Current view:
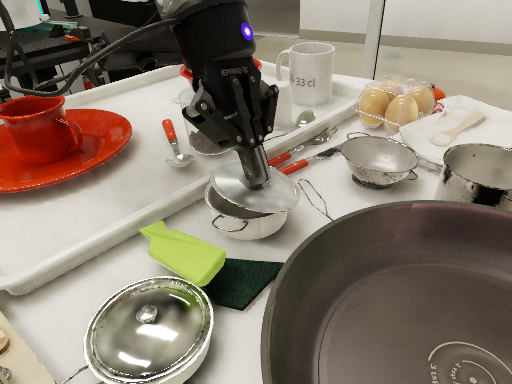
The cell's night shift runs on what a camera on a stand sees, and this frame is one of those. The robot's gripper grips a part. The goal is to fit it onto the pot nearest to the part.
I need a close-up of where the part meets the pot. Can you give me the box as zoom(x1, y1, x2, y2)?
zoom(150, 80, 360, 290)
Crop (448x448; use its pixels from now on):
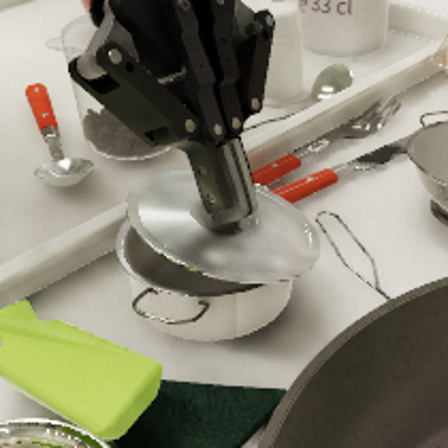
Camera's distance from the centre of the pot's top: 42.2 cm
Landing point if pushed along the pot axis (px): [225, 253]

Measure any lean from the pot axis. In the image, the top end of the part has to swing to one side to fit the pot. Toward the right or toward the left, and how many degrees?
Toward the left, 16.6°

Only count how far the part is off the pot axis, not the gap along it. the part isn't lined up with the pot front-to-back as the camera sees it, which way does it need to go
back, away from the camera

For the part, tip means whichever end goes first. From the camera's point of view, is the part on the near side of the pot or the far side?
The near side.
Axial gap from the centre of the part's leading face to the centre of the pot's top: 18 mm
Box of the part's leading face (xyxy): [125, 173, 319, 285]
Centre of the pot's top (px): [209, 236]
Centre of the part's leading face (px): [224, 224]

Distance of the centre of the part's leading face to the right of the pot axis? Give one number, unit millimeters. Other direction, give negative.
8

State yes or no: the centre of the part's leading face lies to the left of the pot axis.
No
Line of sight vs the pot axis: 55.0 degrees

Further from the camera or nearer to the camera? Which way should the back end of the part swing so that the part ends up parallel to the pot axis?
Nearer

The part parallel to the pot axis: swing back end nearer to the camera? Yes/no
Yes
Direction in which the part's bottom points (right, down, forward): [-0.24, 0.82, 0.51]
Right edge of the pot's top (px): [304, 231]
